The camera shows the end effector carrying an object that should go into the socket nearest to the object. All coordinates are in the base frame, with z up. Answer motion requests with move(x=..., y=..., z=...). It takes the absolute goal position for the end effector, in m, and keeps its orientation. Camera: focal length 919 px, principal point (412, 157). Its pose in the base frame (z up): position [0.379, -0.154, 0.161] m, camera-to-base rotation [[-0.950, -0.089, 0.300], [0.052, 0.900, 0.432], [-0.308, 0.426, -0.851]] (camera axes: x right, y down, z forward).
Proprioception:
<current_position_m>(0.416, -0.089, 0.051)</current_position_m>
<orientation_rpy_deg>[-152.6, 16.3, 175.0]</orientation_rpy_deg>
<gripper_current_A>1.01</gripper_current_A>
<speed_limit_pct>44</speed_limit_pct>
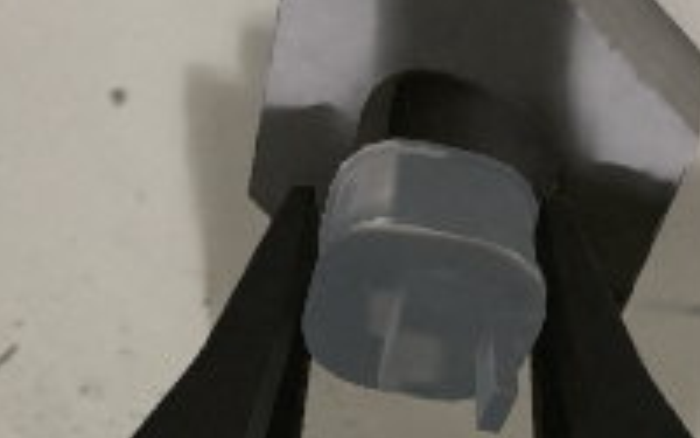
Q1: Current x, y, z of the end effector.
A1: (0.416, -0.089, 0.051)

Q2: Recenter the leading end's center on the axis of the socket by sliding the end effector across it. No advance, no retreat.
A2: move(x=0.416, y=-0.093, z=0.051)
